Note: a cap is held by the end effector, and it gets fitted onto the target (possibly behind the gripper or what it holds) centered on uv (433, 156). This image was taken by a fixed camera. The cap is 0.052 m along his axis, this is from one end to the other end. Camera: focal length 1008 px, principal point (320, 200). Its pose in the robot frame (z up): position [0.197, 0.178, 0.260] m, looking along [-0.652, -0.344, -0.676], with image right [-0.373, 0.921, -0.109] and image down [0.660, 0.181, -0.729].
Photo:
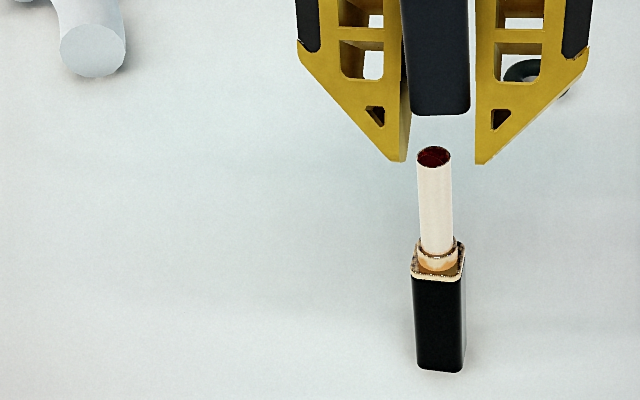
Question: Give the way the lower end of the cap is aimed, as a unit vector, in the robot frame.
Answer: [-0.17, -0.04, -0.99]
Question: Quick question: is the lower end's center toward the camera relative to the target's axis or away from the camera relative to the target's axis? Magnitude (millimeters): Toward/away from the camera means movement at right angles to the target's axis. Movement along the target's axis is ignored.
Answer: Toward, 3 mm
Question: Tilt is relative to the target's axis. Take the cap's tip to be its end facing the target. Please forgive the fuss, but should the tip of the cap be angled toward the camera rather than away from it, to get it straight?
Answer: Yes
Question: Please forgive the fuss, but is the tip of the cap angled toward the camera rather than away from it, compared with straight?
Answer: No
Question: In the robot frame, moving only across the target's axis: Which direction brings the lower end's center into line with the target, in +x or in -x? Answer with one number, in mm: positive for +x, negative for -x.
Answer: -2
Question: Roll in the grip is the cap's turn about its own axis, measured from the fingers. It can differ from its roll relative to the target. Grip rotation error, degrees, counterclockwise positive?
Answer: +6°
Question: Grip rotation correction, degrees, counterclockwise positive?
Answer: -6°
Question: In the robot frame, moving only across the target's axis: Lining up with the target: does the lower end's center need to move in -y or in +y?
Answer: -y
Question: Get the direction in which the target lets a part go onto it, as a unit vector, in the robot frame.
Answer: [0.00, 0.00, -1.00]
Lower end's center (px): (440, 93)
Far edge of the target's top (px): (432, 145)
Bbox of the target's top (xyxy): [415, 145, 450, 168]
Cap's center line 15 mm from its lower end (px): (437, 49)
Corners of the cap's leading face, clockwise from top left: (411, 72), (470, 70), (470, 114), (409, 116)
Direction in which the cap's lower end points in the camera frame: [0.14, 0.60, 0.79]
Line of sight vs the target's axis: 49°
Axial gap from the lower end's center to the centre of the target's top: 23 mm
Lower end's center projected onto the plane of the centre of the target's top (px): (442, 164)
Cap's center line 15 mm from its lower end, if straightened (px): (438, 42)
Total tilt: 10°
